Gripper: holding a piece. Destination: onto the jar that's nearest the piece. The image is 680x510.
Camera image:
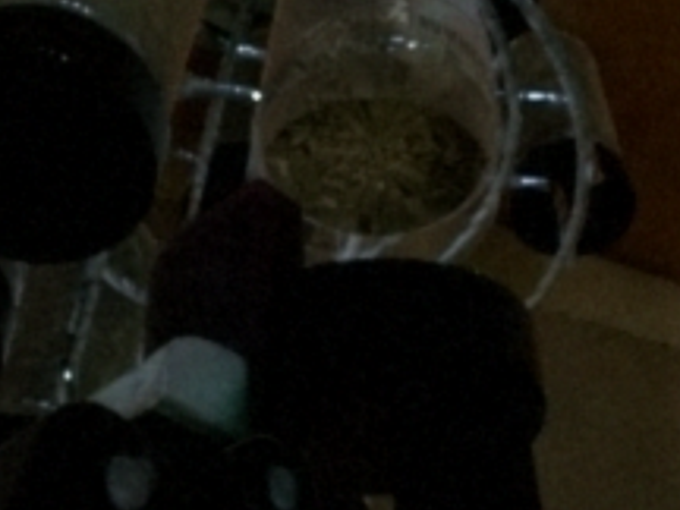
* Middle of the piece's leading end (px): (374, 352)
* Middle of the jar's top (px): (376, 154)
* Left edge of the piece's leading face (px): (210, 357)
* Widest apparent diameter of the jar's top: 220 px
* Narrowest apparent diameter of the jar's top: 174 px
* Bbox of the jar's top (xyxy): [266, 62, 486, 236]
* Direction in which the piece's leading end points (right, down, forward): [-0.07, -0.87, 0.49]
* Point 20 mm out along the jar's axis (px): (374, 232)
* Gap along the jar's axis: 44.8 mm
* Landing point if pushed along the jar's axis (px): (377, 154)
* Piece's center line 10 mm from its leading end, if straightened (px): (373, 409)
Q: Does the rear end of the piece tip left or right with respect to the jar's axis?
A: Right
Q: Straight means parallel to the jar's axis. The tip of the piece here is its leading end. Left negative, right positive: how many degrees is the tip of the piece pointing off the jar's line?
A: -3°
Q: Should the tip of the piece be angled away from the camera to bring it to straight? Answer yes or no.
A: yes
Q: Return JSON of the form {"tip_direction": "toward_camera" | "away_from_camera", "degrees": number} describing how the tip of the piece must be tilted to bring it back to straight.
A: {"tip_direction": "away_from_camera", "degrees": 12}
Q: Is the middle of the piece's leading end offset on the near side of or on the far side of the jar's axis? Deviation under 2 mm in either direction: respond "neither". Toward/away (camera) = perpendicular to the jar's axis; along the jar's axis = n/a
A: neither
